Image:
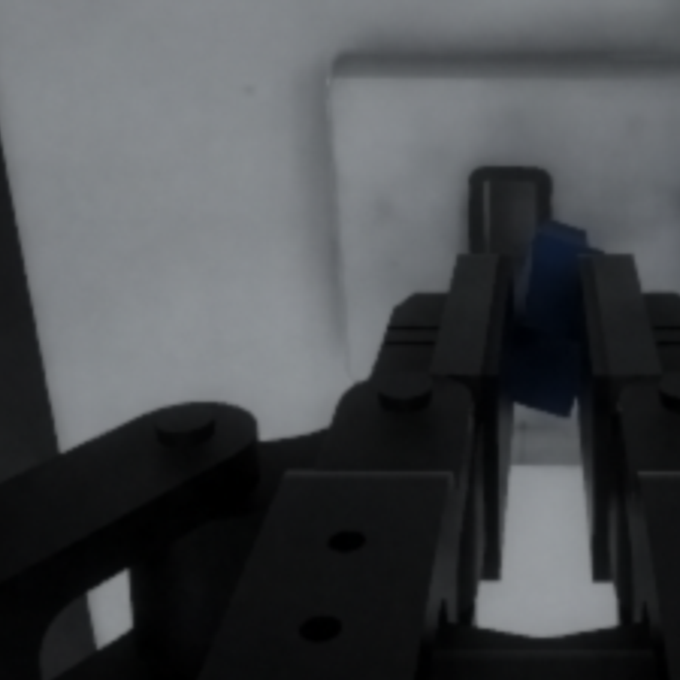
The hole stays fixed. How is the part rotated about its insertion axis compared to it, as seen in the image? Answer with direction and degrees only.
clockwise 17 degrees
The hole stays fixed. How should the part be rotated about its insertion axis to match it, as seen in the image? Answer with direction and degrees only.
counterclockwise 17 degrees
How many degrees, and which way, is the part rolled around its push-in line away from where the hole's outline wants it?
17° clockwise.
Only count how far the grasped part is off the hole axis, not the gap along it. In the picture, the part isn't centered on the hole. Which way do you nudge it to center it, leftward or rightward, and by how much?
Leftward, 5 mm
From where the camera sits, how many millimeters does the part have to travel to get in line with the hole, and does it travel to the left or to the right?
5 mm, to the left
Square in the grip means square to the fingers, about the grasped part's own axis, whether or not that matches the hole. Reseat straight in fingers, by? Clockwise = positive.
-18°
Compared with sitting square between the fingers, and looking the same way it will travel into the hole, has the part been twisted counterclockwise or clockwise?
clockwise
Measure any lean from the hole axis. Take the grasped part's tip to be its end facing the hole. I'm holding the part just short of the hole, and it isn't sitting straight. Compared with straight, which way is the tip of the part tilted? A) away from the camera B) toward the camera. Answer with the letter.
A
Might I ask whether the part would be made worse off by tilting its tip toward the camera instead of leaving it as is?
No
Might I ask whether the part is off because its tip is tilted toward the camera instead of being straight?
No
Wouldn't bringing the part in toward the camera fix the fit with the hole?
Yes
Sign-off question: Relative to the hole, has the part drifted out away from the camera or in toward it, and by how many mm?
Out away from the camera, 2 mm
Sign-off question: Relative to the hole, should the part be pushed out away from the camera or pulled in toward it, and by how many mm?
In toward the camera, 2 mm
